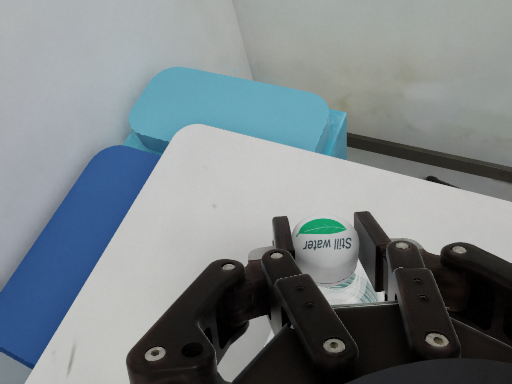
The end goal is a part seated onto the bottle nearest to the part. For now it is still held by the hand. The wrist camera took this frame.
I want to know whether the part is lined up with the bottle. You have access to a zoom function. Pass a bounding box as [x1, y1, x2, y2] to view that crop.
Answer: [260, 190, 410, 340]
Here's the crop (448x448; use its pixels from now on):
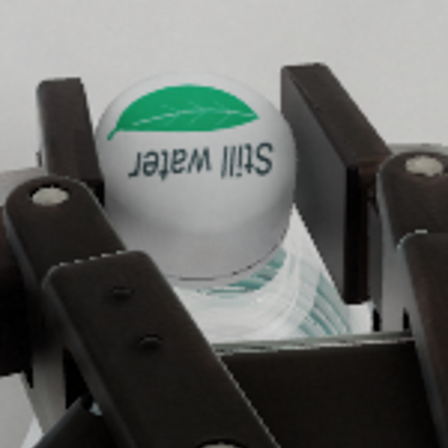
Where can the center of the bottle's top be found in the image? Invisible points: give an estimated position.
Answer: x=224, y=233
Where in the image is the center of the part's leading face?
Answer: x=188, y=202
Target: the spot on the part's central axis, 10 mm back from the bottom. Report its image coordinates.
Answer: x=192, y=166
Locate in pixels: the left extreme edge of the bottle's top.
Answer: x=147, y=238
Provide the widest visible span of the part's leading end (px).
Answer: 202
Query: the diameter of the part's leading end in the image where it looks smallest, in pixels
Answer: 165
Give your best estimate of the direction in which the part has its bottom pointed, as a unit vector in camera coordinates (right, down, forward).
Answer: [0.06, 0.68, 0.73]
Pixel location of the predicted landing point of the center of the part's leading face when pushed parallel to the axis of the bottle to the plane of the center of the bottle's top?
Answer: x=191, y=223
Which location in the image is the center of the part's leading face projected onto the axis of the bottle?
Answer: x=222, y=213
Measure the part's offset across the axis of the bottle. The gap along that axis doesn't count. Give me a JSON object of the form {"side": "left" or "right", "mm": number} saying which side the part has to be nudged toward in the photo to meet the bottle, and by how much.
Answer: {"side": "right", "mm": 5.3}
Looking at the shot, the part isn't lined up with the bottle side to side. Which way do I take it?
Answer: Right
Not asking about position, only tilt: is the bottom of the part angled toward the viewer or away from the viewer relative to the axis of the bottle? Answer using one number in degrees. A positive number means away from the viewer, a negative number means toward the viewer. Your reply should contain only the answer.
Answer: -14
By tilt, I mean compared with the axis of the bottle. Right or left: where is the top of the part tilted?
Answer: right
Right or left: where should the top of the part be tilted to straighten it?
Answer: left
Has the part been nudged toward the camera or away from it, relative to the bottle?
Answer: Away from it
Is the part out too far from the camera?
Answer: Yes
